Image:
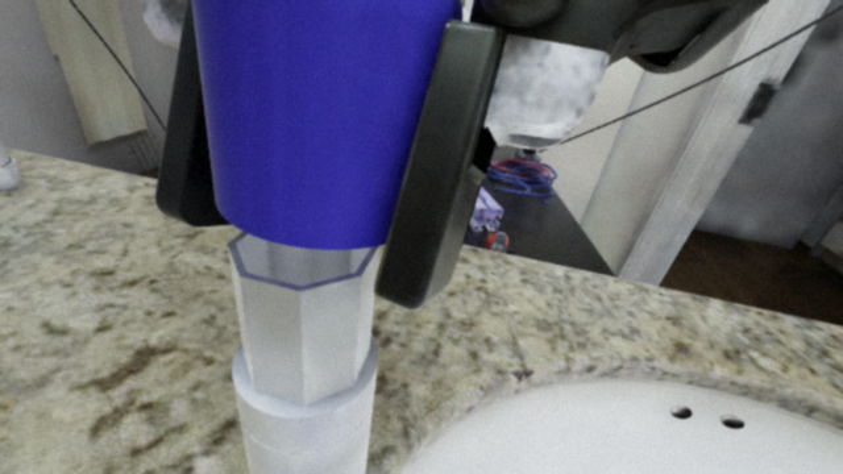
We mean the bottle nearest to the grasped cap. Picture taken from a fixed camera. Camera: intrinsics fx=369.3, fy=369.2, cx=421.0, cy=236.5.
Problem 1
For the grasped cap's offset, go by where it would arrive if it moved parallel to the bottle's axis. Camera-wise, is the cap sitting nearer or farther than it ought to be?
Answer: nearer

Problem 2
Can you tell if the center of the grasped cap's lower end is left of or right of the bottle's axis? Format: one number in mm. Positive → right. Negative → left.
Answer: +4

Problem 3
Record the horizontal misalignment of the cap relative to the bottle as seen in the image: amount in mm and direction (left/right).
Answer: 4 mm right

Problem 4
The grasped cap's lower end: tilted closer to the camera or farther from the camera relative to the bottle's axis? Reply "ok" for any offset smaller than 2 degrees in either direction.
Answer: ok
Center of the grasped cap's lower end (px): [330, 195]
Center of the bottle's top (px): [306, 244]
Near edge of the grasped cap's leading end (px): [333, 250]
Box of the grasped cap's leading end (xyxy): [215, 159, 429, 249]
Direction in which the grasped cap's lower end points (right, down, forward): [-0.15, 0.86, 0.49]
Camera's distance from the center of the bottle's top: 8.1 cm
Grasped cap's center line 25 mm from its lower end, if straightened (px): [334, 37]
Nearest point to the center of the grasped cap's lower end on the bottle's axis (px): [305, 179]
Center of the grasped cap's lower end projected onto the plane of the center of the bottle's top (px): [328, 262]
